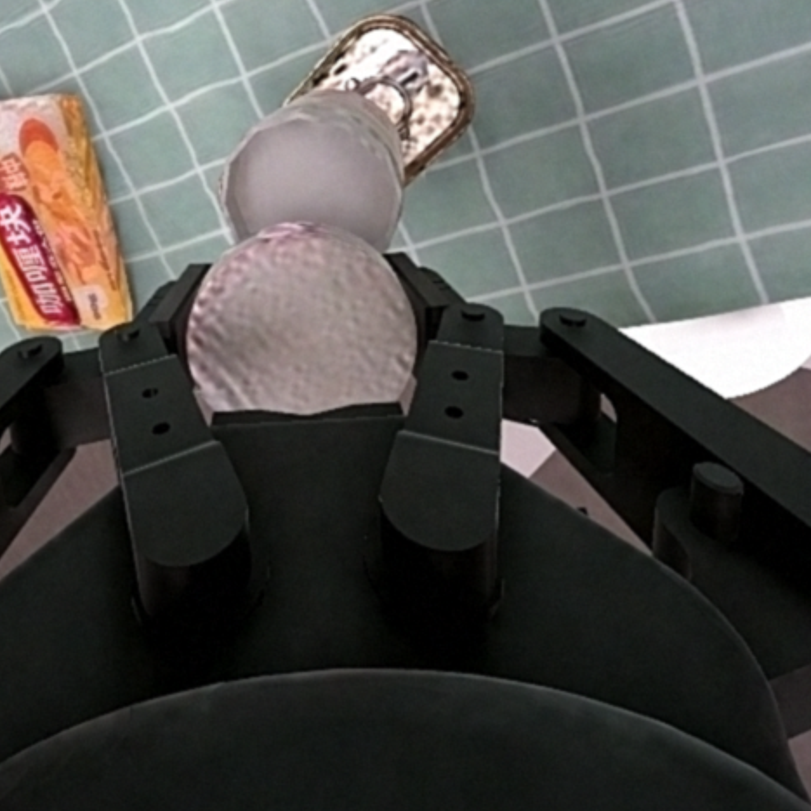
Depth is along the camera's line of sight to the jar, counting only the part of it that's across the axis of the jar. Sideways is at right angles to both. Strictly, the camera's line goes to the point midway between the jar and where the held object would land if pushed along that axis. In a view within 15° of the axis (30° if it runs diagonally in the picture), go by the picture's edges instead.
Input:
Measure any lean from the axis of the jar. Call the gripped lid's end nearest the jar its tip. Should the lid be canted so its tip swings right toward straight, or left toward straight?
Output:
Right

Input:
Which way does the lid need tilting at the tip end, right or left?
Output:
Right

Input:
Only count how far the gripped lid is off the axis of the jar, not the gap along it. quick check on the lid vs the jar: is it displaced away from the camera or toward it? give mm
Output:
away from the camera, 25.1 mm

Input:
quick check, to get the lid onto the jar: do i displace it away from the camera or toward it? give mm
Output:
toward the camera, 25.1 mm

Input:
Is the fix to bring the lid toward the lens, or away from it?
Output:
Toward the lens, 25.1 mm.

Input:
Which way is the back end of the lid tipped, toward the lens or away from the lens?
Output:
Toward the lens

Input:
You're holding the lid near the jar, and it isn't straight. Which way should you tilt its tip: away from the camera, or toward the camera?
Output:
toward

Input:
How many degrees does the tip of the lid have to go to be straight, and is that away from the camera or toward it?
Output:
11°, toward the camera

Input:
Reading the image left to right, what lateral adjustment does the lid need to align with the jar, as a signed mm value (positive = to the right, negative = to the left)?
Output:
-11.7 mm
